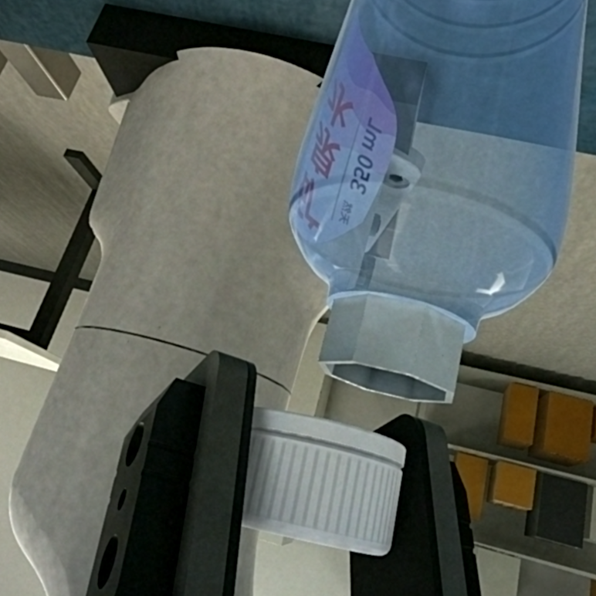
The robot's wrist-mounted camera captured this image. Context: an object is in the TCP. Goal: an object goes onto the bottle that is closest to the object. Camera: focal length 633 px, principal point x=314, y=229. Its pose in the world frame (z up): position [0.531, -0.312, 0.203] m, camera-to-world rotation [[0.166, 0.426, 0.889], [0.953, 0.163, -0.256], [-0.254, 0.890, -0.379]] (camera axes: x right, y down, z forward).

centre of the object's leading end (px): x=312, y=429
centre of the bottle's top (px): x=385, y=382
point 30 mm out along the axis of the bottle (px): x=349, y=551
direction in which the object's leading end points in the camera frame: [0.20, -0.89, 0.41]
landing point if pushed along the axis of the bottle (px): x=329, y=360
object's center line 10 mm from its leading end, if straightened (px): x=297, y=489
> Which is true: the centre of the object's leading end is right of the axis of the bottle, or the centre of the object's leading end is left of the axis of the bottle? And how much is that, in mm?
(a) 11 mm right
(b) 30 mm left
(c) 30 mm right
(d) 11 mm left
d
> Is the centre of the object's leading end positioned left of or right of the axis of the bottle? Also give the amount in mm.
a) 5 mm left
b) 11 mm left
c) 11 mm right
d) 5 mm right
b
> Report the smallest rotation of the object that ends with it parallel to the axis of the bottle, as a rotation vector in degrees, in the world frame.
[3, 1, 0]
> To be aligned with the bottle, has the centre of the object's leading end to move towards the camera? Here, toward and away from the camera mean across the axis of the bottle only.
no
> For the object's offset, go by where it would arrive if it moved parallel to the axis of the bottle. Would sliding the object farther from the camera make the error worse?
No
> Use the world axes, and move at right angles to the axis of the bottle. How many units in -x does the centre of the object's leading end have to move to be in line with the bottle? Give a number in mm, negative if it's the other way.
-9
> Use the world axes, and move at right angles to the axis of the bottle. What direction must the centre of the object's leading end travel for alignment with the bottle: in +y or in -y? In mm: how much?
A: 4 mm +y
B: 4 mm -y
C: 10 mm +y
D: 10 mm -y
C
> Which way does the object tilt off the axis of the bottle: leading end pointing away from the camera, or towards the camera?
away
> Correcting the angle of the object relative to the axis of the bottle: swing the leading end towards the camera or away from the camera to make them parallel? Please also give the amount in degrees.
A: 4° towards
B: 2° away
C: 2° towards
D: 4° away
C
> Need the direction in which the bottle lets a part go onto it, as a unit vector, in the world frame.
[0.00, 0.00, -1.00]
